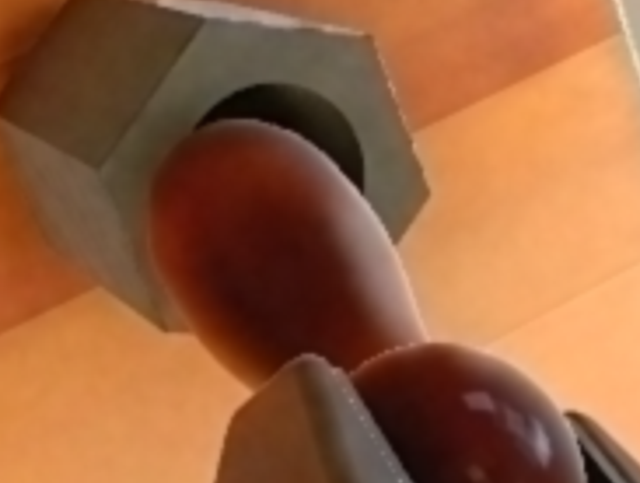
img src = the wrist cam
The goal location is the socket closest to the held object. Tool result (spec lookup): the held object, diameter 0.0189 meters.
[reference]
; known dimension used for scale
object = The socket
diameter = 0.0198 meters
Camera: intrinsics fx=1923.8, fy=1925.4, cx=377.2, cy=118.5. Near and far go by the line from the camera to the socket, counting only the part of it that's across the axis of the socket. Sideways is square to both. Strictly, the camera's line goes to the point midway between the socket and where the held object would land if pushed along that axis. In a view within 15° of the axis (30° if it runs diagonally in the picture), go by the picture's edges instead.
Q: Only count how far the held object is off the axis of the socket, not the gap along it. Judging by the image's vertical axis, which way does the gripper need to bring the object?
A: Up
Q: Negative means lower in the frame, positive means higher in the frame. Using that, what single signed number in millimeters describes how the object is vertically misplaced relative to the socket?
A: -3.4 mm
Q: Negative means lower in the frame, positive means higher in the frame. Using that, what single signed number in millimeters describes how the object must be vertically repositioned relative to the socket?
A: +3.4 mm
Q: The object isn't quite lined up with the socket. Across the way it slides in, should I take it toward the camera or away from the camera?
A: away
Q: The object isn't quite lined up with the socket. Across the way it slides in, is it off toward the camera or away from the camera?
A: toward
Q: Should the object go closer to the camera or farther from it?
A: Farther
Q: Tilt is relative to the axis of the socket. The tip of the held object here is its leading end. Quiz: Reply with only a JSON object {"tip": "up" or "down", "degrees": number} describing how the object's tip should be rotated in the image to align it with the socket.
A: {"tip": "down", "degrees": 9}
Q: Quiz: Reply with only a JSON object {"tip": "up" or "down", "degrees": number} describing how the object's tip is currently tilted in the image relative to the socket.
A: {"tip": "up", "degrees": 9}
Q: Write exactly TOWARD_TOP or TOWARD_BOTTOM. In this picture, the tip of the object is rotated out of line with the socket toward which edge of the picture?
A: TOWARD_TOP
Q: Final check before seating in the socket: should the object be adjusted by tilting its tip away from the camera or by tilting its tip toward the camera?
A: It should be adjusted by tilting its tip 4° toward the camera.
